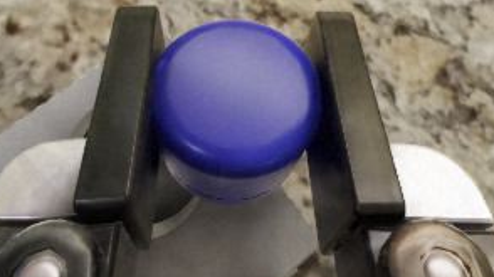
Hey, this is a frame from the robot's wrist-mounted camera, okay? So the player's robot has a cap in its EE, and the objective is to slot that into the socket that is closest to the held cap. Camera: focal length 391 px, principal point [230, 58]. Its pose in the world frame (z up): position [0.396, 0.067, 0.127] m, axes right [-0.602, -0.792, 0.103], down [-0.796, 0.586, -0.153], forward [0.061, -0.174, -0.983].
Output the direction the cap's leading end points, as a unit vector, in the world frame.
[-0.35, 0.20, -0.92]
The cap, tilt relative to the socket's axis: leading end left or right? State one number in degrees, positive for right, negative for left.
3
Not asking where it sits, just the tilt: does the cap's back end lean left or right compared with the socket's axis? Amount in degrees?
left, 3°
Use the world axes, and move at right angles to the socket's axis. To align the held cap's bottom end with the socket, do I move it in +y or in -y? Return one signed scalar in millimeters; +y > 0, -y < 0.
21.0
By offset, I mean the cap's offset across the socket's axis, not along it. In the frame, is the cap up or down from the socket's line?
It's up from the line in the frame.
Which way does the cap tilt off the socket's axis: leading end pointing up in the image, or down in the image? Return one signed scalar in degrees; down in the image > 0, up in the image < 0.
24
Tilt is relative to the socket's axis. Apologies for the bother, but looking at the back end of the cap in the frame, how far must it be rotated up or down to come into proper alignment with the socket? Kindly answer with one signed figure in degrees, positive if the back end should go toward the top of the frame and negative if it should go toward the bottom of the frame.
-24°
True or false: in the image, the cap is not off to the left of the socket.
True
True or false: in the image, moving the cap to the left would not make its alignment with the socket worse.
True
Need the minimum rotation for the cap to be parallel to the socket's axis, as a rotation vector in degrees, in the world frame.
[-12, -20, 0]
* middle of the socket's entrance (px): [136, 165]
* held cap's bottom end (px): [230, 132]
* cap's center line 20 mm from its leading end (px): [236, 88]
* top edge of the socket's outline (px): [138, 93]
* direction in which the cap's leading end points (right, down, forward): [-0.05, 0.54, 0.84]
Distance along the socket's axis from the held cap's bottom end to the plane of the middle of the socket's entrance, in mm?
Unclear from nearly end-on: about 0 to 11 mm. A side view would help.
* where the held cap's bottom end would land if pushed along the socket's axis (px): [226, 131]
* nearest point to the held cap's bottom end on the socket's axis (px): [130, 169]
